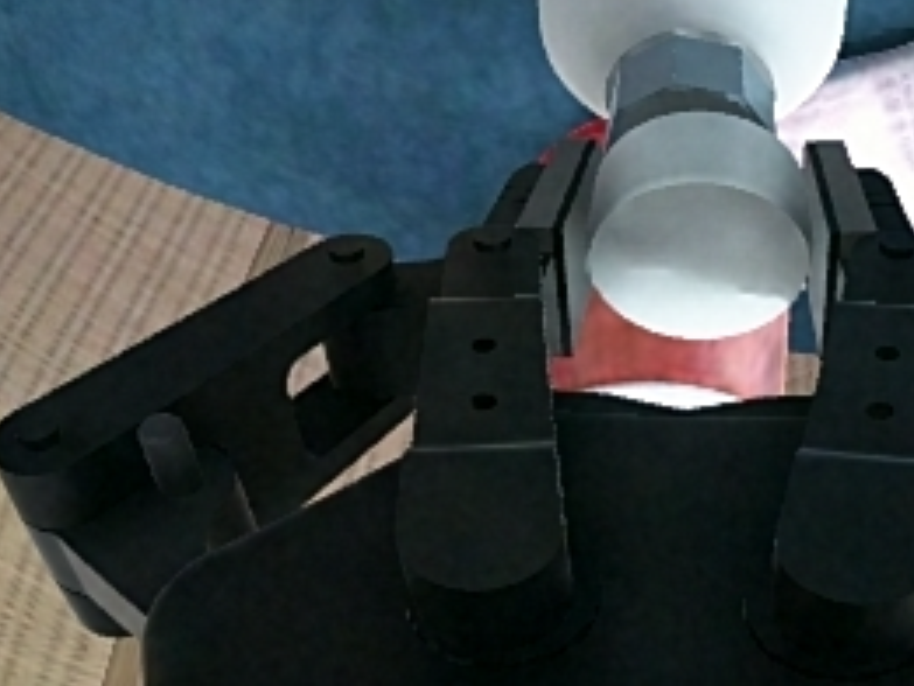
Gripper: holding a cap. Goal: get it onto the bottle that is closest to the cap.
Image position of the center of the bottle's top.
[689, 150]
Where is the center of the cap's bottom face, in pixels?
[700, 197]
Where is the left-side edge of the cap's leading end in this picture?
[594, 195]
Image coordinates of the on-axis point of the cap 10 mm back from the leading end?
[699, 236]
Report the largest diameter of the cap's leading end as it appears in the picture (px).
211
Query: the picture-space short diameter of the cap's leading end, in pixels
161
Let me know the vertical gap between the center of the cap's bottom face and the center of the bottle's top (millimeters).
7
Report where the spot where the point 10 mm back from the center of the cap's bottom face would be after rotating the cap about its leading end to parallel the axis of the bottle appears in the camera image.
[700, 241]
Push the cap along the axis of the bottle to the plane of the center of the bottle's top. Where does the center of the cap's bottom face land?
[700, 168]
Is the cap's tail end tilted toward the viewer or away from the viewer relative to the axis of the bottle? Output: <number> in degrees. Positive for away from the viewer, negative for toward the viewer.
-6
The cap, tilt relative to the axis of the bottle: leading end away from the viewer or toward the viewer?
away
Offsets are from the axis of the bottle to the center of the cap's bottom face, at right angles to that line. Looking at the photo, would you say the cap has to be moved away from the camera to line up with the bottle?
No
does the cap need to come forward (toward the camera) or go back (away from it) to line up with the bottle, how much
forward, 4 mm
